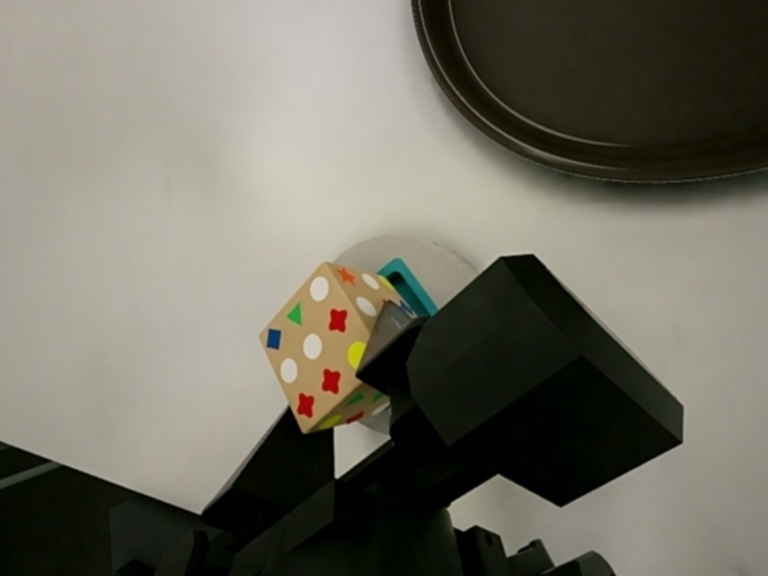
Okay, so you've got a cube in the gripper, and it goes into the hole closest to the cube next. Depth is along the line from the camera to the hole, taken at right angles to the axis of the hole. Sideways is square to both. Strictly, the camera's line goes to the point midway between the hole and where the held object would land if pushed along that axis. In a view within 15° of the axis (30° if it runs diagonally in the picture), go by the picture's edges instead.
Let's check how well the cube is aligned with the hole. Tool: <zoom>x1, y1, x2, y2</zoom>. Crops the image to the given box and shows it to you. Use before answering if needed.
<zoom>240, 220, 520, 500</zoom>
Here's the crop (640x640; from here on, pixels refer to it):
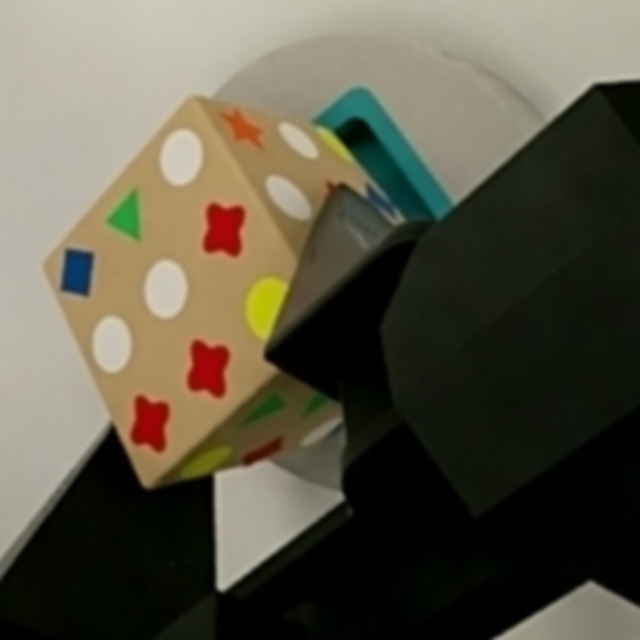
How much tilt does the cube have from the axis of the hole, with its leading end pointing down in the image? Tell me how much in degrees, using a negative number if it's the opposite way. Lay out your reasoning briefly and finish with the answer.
Leading end at (325, 284)
50 mm back along its center line: (188, 289)
If it were straight, that would be at (210, 327)
The difference has a component of 43.5 px up in the image
At about 5.05 px/mm, that's 43.5 / 5.05 = 8.6 mm
Its rear end leans asin(8.6 / 50) = 10° that way, so its leading end points down in the image
Answer: 10
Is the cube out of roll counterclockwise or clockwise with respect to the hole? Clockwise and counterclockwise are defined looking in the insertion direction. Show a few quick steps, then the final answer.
Across its leading end, its midline runs from (267, 205) to (391, 375)
Matched to the hole, that would run from (276, 195) to (380, 384)
So it's rolled about 8° counterclockwise
Answer: Counterclockwise
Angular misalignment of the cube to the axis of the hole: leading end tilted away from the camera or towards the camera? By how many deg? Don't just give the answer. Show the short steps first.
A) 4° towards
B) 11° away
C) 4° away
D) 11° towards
If it were straight, the cube would be seen about 29° from end-on
It's seen about 33° from end-on
Its rear end leans 33 - 29 = 4° away from the camera, so its leading end points towards the camera
Answer: A
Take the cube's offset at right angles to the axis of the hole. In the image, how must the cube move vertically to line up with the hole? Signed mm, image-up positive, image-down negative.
+3.5 mm
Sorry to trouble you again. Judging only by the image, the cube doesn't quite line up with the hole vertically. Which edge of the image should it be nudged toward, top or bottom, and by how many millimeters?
Top, 3.5 mm
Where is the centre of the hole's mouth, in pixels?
(340, 265)
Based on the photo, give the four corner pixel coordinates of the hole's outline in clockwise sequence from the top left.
(209, 238), (355, 106), (494, 296), (325, 418)
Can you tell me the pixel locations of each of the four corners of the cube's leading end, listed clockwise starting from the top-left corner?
(332, 129), (471, 296), (317, 446), (206, 275)
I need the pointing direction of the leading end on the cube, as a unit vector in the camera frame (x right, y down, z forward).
[0.55, 0.11, 0.83]
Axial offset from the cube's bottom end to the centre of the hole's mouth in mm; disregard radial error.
11.2 mm
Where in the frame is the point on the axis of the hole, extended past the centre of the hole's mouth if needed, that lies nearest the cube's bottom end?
(320, 271)
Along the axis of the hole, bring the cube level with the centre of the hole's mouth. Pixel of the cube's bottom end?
(344, 277)
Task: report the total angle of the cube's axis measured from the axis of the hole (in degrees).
10
